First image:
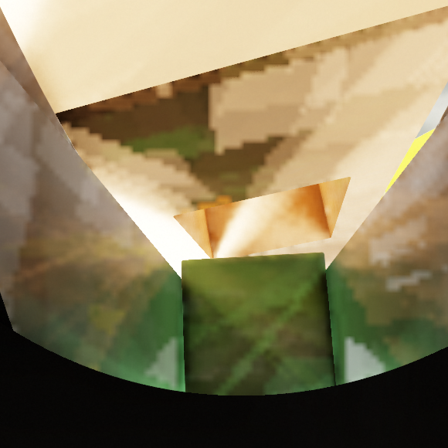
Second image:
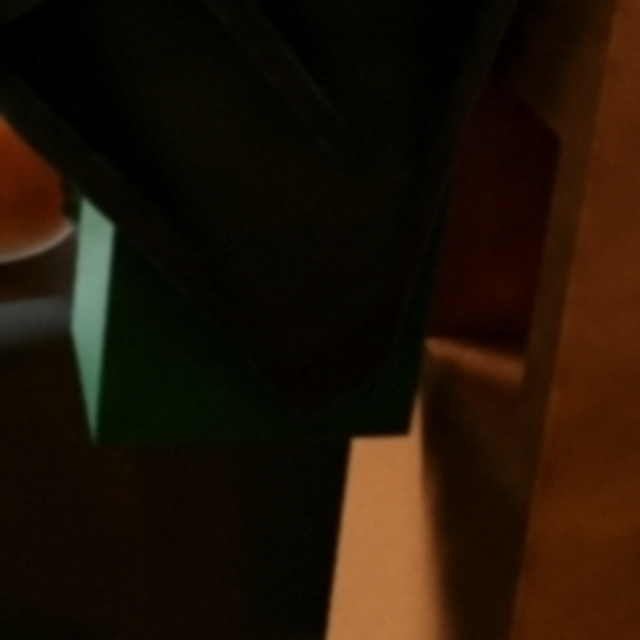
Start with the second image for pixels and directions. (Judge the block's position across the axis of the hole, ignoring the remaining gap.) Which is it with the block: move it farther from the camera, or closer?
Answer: Move it closer to the camera, 6.1 mm.
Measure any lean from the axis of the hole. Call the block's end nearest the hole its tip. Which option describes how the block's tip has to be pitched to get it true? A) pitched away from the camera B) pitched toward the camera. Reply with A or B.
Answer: A
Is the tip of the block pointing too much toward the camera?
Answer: Yes
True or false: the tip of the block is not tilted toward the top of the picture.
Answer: True
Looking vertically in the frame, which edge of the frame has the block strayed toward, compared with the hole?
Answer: The bottom edge
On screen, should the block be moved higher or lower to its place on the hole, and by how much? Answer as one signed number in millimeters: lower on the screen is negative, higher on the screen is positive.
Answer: +0.6 mm
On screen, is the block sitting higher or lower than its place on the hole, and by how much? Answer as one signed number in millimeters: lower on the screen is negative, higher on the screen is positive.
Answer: -0.6 mm
